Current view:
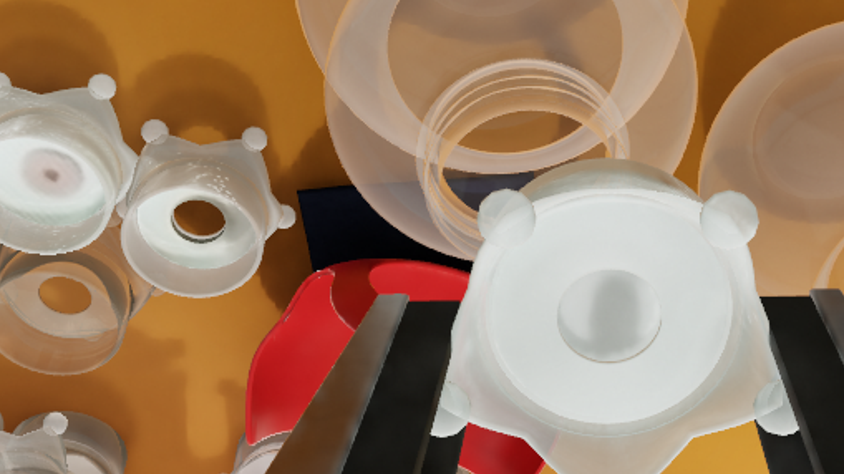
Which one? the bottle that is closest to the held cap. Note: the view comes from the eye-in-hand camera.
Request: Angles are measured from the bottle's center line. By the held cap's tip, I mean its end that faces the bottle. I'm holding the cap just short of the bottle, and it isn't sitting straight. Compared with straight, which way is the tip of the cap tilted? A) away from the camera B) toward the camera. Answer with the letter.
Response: A
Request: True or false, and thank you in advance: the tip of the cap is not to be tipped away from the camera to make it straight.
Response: True
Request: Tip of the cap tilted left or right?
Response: Right
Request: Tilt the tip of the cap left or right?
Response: Left
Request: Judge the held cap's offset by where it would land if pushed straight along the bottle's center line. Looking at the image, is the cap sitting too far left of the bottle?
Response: No
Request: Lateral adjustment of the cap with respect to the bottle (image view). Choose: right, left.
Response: Left
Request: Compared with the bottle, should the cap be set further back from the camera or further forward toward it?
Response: Further back
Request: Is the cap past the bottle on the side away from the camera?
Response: No
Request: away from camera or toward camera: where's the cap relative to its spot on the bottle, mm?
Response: toward camera, 4.0 mm
